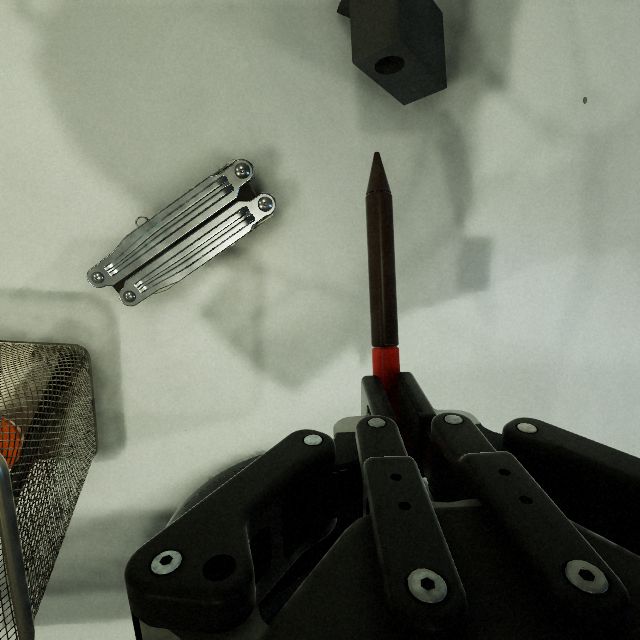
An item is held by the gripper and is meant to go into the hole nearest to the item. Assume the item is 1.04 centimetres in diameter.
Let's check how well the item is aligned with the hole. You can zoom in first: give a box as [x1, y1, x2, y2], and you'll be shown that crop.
[220, 0, 520, 300]
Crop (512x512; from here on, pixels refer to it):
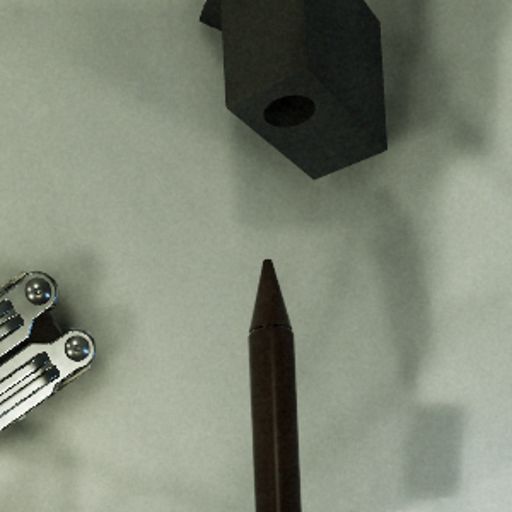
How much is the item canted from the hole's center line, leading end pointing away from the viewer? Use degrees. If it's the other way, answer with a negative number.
-1
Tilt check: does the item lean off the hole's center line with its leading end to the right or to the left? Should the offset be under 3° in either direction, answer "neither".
neither
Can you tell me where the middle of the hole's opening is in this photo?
(289, 111)
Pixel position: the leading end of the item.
(267, 260)
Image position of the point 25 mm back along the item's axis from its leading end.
(272, 370)
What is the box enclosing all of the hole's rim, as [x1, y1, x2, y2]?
[263, 95, 315, 127]
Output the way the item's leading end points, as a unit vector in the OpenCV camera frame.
[-0.04, -1.00, 0.02]
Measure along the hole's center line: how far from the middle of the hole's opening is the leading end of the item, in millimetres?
33.9 mm
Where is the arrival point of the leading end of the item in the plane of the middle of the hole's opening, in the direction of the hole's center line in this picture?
(259, 114)
